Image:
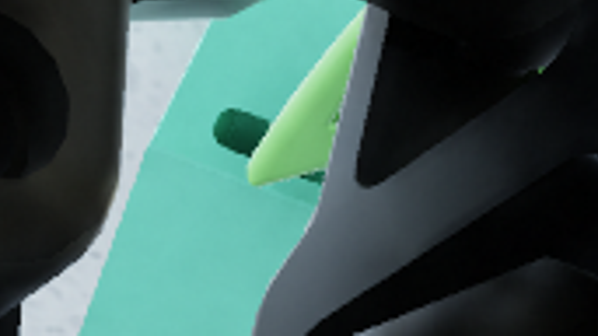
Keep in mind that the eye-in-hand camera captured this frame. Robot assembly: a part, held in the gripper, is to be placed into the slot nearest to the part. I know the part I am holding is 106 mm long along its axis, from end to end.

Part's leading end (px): [256, 170]
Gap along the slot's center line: 6 mm
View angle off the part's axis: 51 degrees
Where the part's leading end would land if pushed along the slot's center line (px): [240, 210]

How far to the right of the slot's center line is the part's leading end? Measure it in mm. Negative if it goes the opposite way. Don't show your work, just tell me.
-2

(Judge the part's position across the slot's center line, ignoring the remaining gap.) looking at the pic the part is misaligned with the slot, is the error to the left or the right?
to the left
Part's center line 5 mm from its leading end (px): [291, 148]
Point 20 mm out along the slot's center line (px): [340, 10]
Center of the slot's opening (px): [283, 148]

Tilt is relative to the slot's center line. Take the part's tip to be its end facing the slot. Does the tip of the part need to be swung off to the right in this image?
Yes.

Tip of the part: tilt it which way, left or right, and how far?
28° to the right

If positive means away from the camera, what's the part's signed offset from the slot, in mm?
-10 mm

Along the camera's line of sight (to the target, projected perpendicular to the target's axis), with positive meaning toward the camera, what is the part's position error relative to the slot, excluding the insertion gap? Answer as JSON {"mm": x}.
{"mm": 10}
